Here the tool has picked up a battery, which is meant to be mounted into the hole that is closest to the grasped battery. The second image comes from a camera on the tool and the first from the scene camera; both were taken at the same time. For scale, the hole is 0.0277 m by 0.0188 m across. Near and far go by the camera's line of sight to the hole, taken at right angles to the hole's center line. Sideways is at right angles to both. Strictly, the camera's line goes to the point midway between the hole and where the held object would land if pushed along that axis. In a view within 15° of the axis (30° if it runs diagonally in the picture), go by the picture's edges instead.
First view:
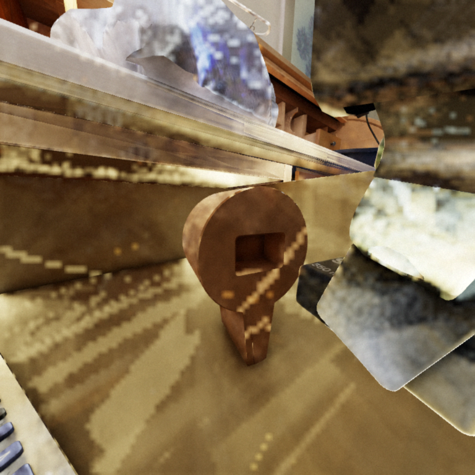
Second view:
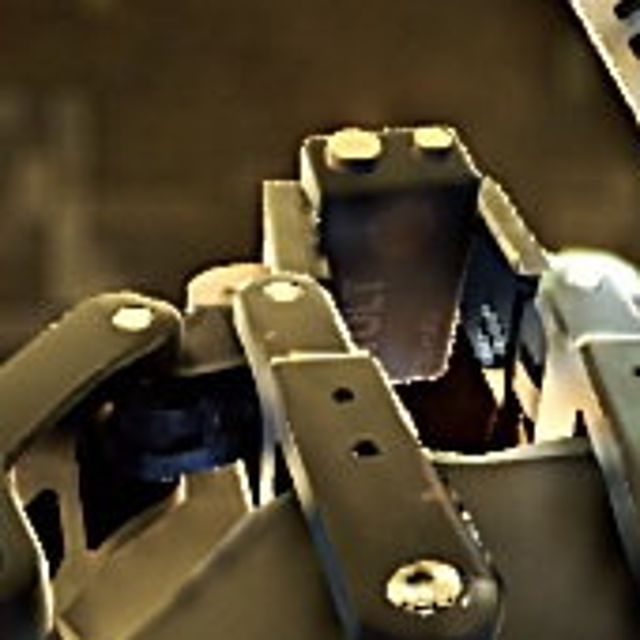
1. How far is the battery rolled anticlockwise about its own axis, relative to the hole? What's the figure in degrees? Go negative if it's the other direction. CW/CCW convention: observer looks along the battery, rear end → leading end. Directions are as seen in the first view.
1

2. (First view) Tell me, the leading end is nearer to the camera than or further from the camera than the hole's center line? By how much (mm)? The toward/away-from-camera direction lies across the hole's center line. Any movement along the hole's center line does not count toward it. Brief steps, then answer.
The first view: leading end at [318, 277], hole at [261, 253]
The second view: leading end at [367, 355], hole at [451, 436]
Let g be the gap along the axis, d the offset away from the first view's camera, and s the offset downward in the first view
s ≈ -0.6 mm
In the first view it looks 26.3 mm out along the axis: 0.61 g + 0.8 d = 26.3
In the second view it looks -18.8 mm across the axis (right is positive): -1.0 d - 0.02 s = -18.8
Solving: g = 18.4 mm, d = 18.8 mm
So: further, 18.8 mm

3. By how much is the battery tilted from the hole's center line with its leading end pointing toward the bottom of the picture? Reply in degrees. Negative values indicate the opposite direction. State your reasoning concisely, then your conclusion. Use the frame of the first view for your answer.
Leading end at [318, 277]
30 mm back along its center line: [410, 326]
If it were straight, that would be at [412, 319]
The difference has a component of 6.9 px toward the bottom of the picture
At about 3.65 px/mm, that's 6.9 / 3.65 = 1.9 mm
Its rear end leans asin(1.9 / 30) = 4° that way, so its leading end points toward the top of the picture
So: -4
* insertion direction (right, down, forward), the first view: [-0.43, -0.18, 0.88]
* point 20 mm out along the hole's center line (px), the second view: [468, 372]
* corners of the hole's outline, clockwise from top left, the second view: [372, 408], [502, 389], [531, 463], [393, 485]
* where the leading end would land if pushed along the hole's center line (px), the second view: [358, 415]
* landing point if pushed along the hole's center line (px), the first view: [288, 263]
